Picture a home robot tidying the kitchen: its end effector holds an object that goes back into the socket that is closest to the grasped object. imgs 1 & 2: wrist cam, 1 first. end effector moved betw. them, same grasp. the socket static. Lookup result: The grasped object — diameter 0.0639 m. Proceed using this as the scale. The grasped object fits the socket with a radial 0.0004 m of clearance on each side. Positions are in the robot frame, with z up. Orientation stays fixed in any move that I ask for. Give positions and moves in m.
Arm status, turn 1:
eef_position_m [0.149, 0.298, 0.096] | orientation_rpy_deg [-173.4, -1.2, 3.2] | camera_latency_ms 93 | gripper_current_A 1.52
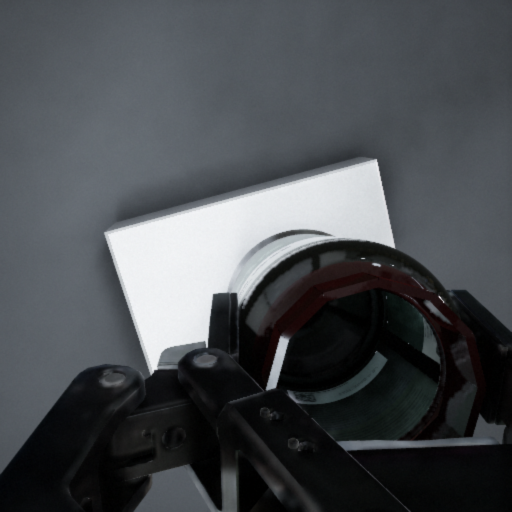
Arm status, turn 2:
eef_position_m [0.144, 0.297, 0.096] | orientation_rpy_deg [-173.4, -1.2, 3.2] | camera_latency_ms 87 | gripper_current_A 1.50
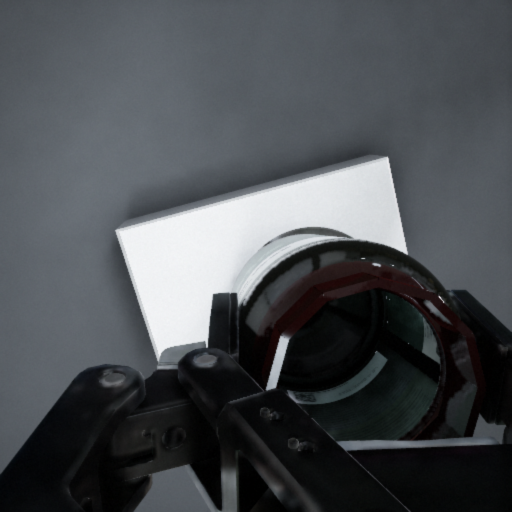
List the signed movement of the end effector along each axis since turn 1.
[-0.005, -0.001, 0.000]

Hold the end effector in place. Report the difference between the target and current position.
[0.000, 0.000, 0.000]
